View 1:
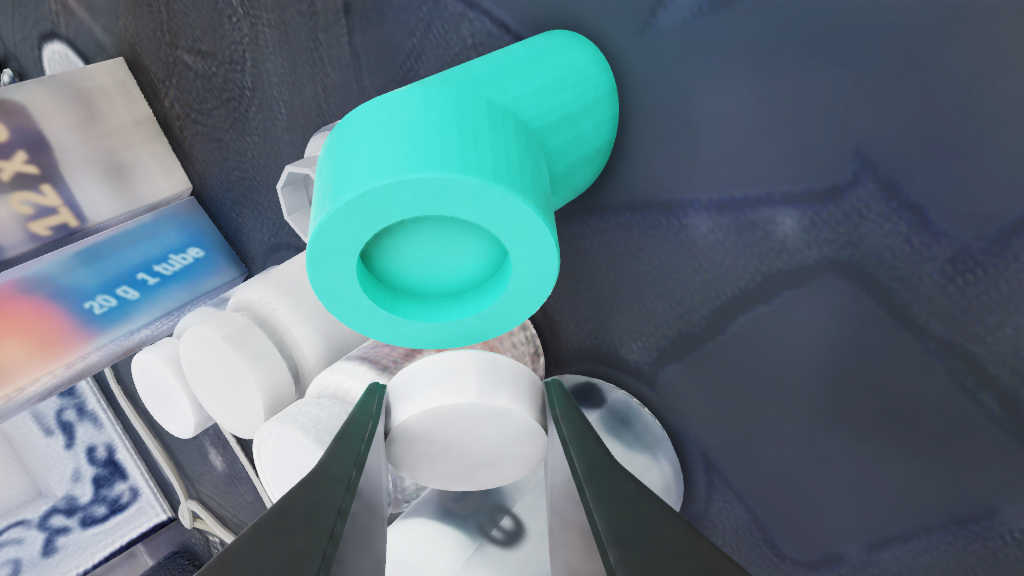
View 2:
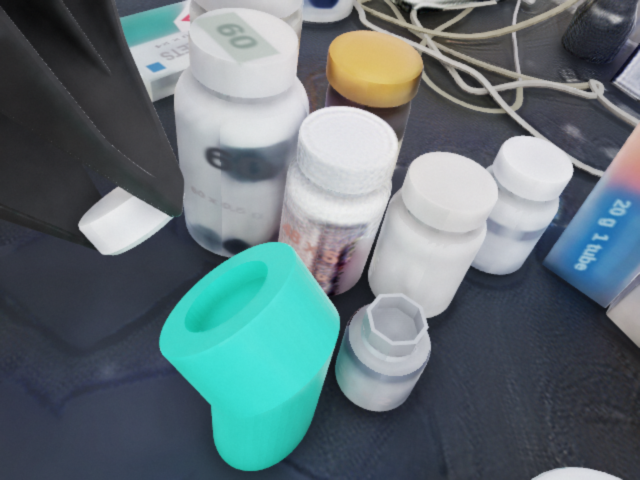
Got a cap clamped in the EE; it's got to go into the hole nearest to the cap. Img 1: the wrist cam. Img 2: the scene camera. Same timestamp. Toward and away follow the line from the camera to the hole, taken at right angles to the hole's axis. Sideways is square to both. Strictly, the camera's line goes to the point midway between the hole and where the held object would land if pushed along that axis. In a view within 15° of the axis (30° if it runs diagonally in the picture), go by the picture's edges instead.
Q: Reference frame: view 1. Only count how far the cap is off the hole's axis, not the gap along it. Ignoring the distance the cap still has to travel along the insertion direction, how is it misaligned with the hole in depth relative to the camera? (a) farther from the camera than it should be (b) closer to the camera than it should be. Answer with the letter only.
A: b

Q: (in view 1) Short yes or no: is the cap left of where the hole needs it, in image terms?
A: No

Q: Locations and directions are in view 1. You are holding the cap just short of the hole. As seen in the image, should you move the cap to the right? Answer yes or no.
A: No

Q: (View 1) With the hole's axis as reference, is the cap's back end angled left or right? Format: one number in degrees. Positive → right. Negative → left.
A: -1
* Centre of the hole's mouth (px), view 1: (434, 272)
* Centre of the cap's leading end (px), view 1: (465, 394)
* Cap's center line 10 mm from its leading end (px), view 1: (466, 445)
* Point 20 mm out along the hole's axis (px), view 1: (436, 354)
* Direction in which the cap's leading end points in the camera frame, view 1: [-0.05, -0.74, 0.67]
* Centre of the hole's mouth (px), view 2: (225, 294)
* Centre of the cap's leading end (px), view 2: (146, 226)
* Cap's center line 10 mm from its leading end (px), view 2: (122, 197)
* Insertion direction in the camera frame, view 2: [0.51, 0.75, 0.41]
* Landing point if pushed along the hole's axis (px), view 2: (211, 302)
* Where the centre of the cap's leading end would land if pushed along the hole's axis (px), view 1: (459, 265)
